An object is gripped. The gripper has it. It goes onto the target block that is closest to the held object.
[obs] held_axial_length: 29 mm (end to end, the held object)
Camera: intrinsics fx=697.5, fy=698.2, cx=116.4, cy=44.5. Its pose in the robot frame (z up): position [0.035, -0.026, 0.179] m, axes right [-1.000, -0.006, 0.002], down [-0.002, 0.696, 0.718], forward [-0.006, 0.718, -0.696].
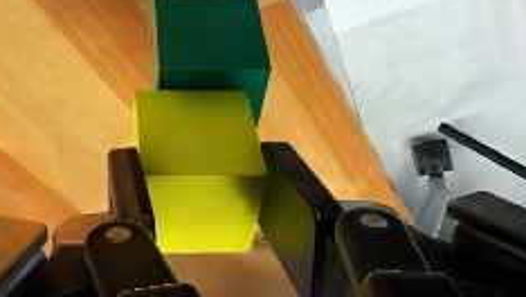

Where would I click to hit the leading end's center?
[185, 130]

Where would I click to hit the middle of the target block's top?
[210, 105]

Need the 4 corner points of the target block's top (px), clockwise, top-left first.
[158, 68], [273, 68], [256, 138], [153, 137]

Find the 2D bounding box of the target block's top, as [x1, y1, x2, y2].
[153, 68, 273, 138]

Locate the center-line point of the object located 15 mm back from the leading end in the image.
[191, 171]

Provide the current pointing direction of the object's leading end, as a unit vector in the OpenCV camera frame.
[-0.03, -0.60, 0.80]

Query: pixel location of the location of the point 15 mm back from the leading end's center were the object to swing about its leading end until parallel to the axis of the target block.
[189, 177]

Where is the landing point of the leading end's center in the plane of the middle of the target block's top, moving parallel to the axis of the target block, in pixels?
[184, 117]

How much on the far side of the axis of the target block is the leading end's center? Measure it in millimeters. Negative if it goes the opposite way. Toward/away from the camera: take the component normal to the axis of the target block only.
+4.3

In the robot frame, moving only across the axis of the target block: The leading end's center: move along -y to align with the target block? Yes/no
Yes

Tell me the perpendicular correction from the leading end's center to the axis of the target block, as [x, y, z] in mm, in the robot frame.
[-6.5, -5.4, 0.0]

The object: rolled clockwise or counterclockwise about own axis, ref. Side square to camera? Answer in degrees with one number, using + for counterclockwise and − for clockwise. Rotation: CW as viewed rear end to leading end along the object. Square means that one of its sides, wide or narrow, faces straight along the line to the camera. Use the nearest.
-11

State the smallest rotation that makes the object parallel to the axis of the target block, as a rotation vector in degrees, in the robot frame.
[-9, 1, 0]

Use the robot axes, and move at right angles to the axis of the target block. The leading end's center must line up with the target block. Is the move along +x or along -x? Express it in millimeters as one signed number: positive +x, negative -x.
-6.5

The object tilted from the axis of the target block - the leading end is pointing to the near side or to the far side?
Far side

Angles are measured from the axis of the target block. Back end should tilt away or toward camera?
away
